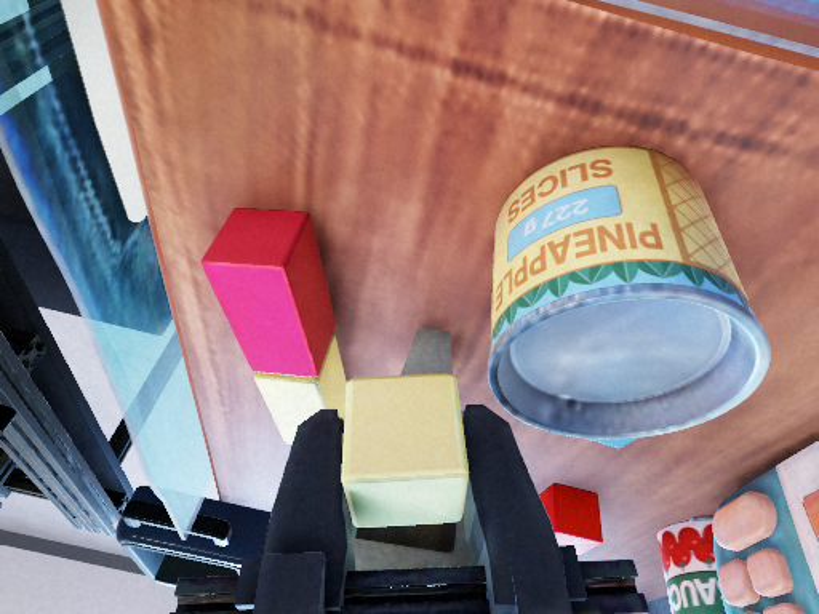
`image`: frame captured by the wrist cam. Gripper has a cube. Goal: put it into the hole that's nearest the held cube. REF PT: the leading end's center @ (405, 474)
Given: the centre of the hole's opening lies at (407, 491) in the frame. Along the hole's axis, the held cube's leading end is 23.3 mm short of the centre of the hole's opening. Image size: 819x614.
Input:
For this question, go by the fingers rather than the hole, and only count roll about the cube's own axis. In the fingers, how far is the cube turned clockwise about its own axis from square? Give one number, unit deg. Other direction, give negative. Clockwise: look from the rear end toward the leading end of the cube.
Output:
-1

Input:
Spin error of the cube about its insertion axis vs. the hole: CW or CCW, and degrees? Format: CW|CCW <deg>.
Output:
CCW 12

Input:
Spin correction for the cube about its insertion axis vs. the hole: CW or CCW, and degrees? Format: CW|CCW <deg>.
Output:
CW 12

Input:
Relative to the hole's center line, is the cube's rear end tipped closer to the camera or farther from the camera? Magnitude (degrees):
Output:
1° farther

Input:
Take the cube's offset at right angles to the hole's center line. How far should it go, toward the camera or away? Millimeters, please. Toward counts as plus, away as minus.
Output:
-4.6 mm

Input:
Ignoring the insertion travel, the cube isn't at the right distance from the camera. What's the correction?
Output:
Move it farther from the camera.
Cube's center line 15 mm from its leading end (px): (404, 449)
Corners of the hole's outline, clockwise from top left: (367, 438), (463, 451), (453, 554), (344, 536)
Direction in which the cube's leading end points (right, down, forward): [0.02, 0.69, 0.72]
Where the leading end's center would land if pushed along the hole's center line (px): (408, 505)
